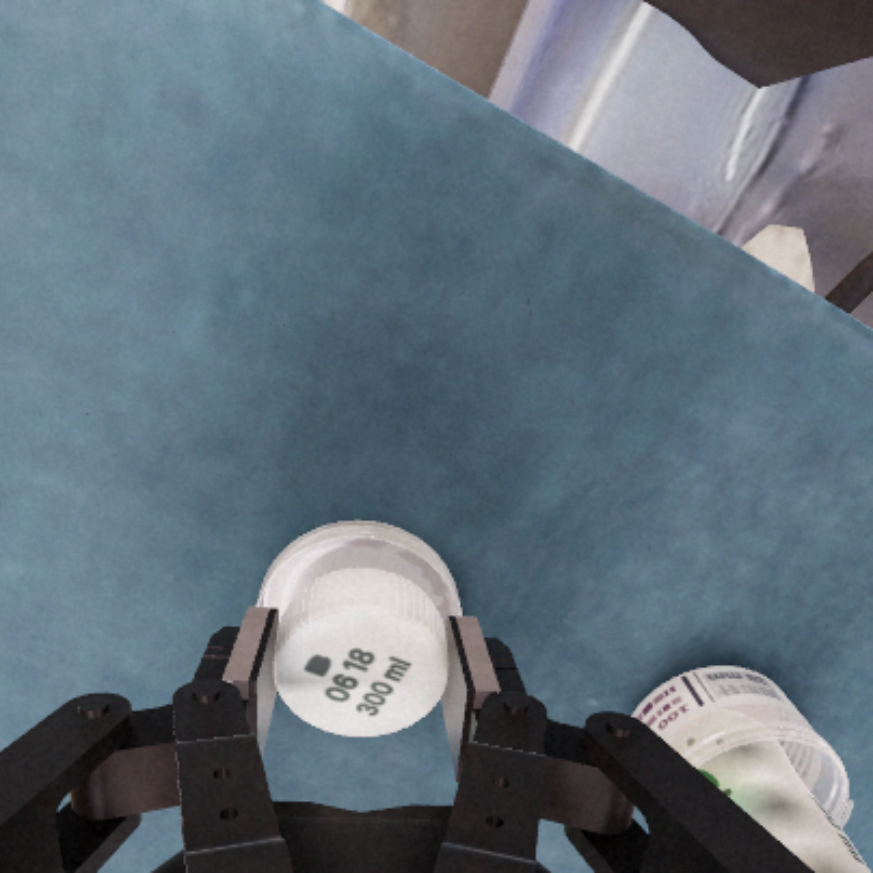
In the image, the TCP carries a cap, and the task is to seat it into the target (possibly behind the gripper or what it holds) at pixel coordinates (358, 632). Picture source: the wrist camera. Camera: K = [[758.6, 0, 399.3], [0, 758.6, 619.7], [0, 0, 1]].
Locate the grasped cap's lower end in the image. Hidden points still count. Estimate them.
(362, 631)
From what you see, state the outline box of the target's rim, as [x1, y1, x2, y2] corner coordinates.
[257, 538, 459, 714]
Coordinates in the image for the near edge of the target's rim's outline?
(360, 537)
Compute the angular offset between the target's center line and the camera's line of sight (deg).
30 degrees
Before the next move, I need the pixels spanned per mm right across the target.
3.5
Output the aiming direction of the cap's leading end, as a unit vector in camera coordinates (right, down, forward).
[-0.02, -0.62, 0.79]
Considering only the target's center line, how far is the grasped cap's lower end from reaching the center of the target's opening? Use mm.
27 mm
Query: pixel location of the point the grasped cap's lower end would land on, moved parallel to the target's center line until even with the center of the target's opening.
(362, 584)
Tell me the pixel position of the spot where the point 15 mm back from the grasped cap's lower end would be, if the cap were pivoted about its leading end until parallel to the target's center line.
(361, 664)
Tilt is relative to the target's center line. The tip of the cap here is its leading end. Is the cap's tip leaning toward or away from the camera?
It's leaning toward the camera.
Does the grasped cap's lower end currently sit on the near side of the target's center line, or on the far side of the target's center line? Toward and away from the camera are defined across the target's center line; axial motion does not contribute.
near side
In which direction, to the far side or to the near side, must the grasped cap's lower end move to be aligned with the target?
far side
